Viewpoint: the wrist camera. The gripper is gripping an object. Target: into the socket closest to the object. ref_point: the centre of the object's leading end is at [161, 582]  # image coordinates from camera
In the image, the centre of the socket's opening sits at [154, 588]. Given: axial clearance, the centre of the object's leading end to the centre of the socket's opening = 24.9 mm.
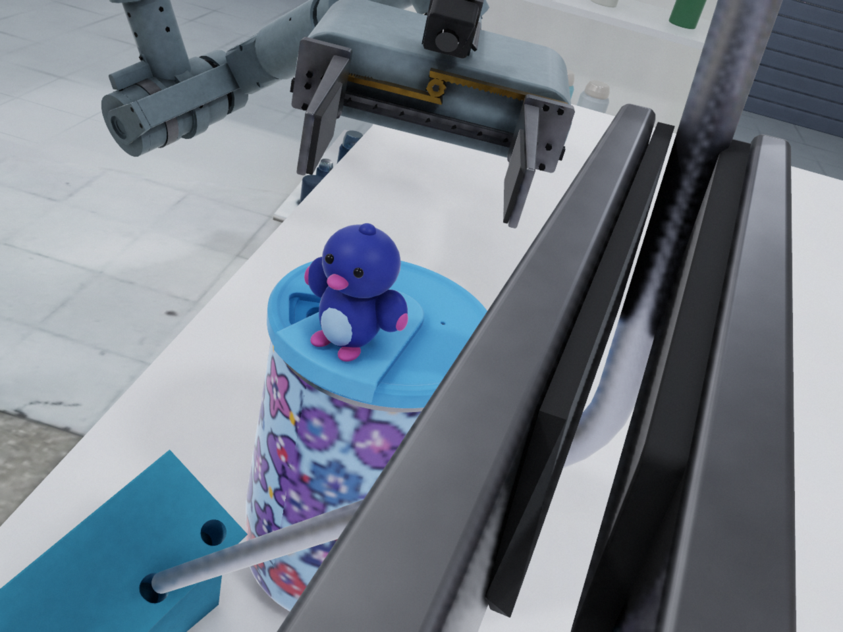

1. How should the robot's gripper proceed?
Swing the object's back end 13 deg left and 3 deg down in the image, pivoting on its leading end. Move the object 2.0 mm right and 1.9 mm up in the image. Then guide it straight in.
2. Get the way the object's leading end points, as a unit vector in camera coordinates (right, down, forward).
[-0.63, 0.40, 0.67]
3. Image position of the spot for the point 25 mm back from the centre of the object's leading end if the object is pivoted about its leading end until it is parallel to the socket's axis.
[178, 569]
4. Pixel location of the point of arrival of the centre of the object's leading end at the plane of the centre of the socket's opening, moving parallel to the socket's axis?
[147, 594]
